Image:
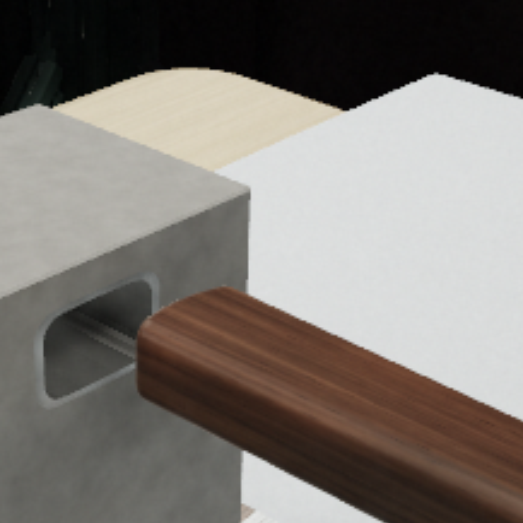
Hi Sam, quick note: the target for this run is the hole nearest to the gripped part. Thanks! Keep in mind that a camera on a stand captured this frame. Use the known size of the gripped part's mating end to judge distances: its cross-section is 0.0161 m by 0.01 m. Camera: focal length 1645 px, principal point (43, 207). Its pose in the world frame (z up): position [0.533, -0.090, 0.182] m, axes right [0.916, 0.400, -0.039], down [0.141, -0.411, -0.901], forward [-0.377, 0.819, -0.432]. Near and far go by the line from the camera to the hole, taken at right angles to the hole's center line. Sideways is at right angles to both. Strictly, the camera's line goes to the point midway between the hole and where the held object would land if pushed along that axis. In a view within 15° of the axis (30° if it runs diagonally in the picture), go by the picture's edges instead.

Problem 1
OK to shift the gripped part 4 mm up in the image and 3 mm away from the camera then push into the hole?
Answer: No. That move goes the wrong way. Shift the gripped part 4 mm down in the image and 3 mm away from the camera. Then push it straight in.
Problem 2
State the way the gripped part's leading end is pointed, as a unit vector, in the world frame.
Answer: [-0.91, 0.42, 0.00]
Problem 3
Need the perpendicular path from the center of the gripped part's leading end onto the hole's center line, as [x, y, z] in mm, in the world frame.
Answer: [-0.2, -0.5, -5.1]
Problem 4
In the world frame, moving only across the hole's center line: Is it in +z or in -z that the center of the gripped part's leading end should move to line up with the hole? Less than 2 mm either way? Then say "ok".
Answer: -z
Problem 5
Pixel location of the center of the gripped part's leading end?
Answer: (173, 335)
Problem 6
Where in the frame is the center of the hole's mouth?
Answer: (99, 338)
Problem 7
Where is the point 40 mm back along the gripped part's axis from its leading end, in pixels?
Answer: (473, 482)
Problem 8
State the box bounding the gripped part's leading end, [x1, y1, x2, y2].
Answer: [125, 282, 219, 388]
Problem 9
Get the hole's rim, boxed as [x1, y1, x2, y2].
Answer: [43, 281, 152, 398]
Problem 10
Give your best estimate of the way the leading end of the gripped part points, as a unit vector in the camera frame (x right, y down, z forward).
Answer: [-0.66, -0.30, 0.69]
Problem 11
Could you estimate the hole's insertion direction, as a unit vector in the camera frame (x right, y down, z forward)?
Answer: [-0.66, -0.30, 0.69]
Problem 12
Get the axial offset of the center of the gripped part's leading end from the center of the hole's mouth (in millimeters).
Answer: 12 mm
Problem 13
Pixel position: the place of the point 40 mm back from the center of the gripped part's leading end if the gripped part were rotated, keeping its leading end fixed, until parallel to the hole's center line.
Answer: (473, 483)
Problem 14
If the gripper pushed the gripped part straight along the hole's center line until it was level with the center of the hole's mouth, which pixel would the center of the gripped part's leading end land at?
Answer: (101, 299)
